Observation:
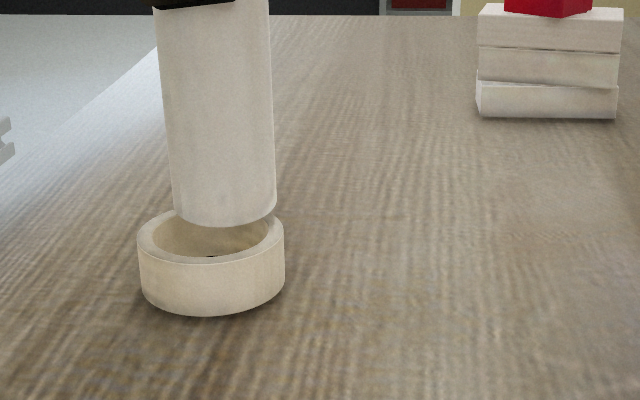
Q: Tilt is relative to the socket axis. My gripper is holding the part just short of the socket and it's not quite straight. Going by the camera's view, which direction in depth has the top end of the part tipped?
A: Toward the camera
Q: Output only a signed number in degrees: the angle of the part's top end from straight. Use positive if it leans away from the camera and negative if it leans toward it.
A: -6
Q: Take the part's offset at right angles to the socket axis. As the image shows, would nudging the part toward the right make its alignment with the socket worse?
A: Yes
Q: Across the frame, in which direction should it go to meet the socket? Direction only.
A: left
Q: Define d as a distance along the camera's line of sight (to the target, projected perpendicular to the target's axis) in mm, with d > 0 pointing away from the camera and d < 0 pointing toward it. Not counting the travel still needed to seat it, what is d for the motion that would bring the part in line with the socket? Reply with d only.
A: -7.9
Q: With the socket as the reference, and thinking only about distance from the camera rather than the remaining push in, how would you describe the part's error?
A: Further from the camera than the target
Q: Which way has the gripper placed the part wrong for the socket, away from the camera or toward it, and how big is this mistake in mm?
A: Away from the camera, 7.9 mm.
